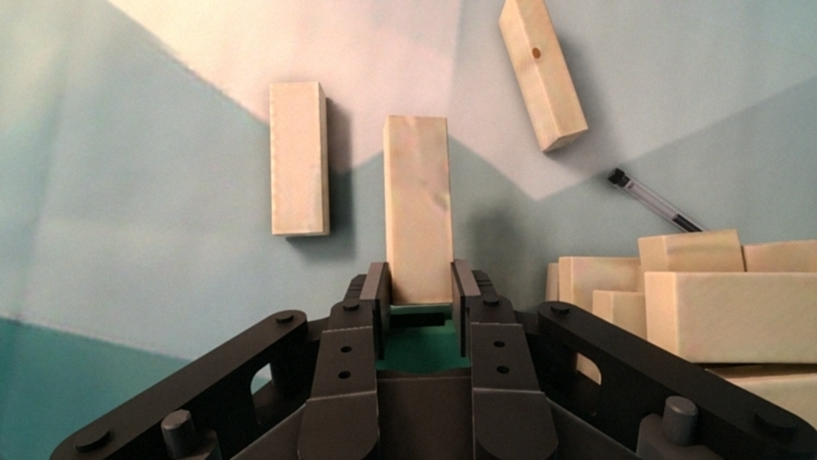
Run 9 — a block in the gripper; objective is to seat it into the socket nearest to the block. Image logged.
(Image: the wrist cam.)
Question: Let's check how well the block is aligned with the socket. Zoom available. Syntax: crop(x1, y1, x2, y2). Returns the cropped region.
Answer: crop(260, 90, 560, 390)
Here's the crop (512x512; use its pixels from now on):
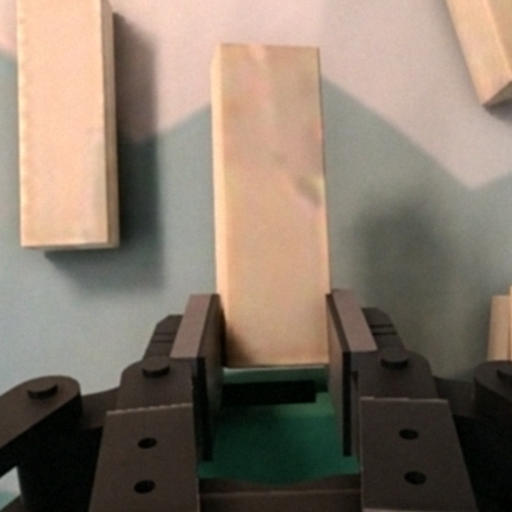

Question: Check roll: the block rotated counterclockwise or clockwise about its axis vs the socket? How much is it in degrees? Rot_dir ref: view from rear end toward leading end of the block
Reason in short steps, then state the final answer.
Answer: Across its leading end, its midline runs from [222, 367] to [327, 363]
Matched to the socket, that would run from [222, 367] to [329, 363]
So it's rolled about 11° counterclockwise
So: counterclockwise, 11°

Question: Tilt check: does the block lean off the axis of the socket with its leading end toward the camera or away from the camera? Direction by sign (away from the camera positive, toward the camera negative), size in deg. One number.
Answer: -14

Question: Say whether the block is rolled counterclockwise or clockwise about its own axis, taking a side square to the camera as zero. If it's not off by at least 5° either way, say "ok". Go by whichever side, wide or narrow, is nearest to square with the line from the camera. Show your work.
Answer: Across its leading end, its midline runs from [222, 367] to [327, 363]
Square to the camera, that would run from [222, 367] to [329, 363]
So it's rolled about 11° counterclockwise
So: counterclockwise

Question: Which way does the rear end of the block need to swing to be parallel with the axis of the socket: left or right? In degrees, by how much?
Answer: 0°

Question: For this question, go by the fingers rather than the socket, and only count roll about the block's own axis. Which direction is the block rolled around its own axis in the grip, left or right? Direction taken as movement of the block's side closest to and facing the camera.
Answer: right

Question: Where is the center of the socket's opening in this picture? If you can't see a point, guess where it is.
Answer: [261, 393]

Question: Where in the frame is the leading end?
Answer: [275, 365]

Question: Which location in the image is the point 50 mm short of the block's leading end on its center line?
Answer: [267, 155]

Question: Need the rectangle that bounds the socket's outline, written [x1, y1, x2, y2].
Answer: [203, 379, 319, 407]

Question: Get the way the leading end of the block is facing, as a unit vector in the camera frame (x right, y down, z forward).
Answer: [0.04, 0.99, -0.13]

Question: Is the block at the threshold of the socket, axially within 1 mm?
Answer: no

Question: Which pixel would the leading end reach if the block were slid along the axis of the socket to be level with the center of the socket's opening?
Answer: [276, 391]

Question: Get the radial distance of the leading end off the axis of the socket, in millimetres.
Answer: 3.6 mm
